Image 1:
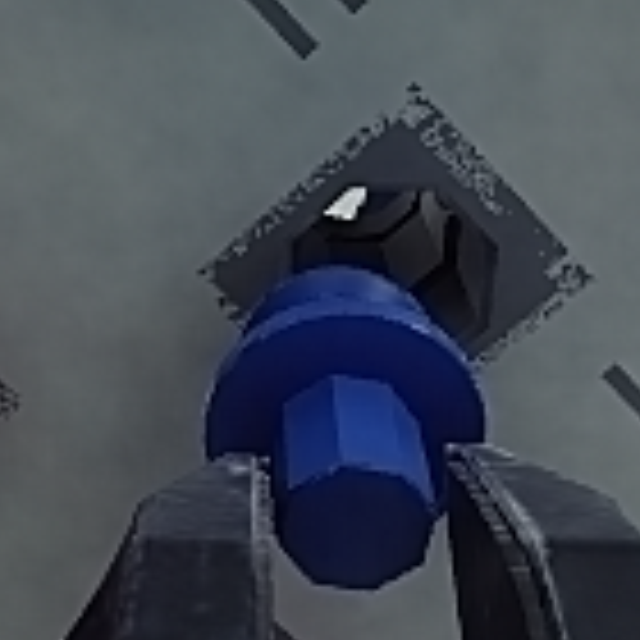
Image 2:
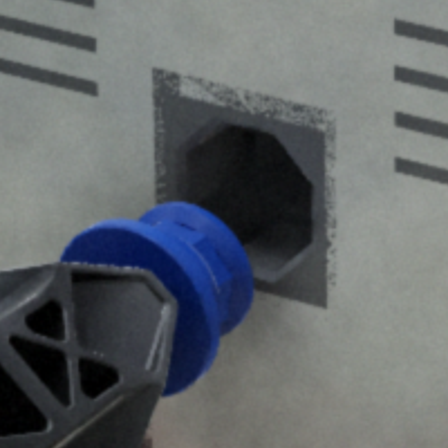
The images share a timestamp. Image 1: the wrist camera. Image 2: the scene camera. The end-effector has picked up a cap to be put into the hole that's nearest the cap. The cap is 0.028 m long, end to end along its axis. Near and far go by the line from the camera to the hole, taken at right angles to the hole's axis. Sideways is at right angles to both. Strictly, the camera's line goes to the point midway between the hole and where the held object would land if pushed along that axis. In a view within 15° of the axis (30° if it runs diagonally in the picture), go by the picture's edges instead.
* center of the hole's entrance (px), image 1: [386, 282]
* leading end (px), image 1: [334, 346]
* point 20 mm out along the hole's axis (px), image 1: [413, 380]
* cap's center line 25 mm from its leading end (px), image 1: [353, 506]
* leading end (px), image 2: [201, 262]
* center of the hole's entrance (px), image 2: [245, 198]
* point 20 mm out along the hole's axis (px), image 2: [153, 256]
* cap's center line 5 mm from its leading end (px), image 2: [179, 278]
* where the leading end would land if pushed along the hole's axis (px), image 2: [235, 240]
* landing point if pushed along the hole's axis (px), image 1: [328, 311]
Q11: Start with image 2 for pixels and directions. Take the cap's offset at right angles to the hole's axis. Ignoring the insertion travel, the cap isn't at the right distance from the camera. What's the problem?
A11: It's too far from the camera.
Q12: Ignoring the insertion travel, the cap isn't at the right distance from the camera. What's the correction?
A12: Bring it closer to the camera.
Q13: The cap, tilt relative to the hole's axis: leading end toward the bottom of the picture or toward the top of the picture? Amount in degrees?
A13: up, 1.8 degrees
